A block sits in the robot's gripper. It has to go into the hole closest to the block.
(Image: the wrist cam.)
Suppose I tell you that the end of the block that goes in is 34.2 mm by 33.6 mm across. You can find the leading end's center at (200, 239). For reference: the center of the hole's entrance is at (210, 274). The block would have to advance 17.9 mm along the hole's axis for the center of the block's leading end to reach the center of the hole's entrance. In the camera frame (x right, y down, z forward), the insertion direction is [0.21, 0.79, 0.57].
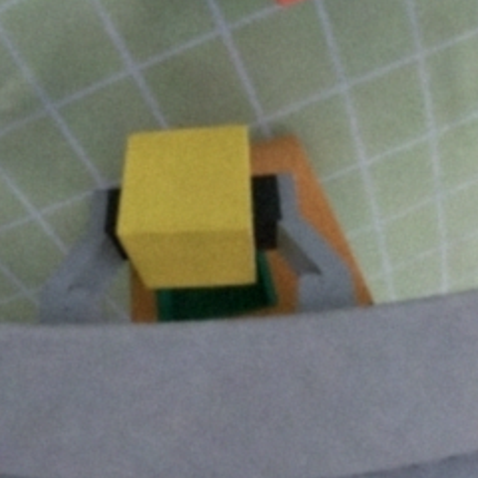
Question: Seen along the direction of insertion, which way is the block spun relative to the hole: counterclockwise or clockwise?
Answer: It's spun clockwise.

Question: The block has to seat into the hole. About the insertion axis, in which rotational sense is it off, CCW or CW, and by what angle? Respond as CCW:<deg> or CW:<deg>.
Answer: CW:9.7

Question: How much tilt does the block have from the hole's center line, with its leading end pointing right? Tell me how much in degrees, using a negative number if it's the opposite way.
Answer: -0.7

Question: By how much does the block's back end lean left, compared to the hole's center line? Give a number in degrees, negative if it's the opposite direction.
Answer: -0.7

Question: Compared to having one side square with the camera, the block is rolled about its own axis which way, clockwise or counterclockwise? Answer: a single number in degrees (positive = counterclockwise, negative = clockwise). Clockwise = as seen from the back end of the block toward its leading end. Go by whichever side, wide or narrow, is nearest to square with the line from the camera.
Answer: -12.6

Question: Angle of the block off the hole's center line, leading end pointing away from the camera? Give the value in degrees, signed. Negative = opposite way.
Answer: 16.2

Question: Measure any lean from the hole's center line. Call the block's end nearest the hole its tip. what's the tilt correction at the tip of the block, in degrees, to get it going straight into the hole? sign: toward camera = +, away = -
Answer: +16.2°

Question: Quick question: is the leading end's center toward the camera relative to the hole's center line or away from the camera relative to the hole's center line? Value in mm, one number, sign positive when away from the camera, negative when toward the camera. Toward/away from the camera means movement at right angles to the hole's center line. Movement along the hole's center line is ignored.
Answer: 0.0

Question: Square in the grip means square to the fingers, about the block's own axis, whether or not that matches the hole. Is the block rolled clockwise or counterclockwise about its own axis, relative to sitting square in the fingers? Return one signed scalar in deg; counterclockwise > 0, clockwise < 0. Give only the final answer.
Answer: -1.5

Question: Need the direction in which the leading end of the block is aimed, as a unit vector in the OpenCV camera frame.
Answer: [0.15, 0.61, 0.78]

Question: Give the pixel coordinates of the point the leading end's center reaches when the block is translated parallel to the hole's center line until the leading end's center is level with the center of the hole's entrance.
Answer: (210, 274)

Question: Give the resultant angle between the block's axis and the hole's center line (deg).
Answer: 16.2 degrees
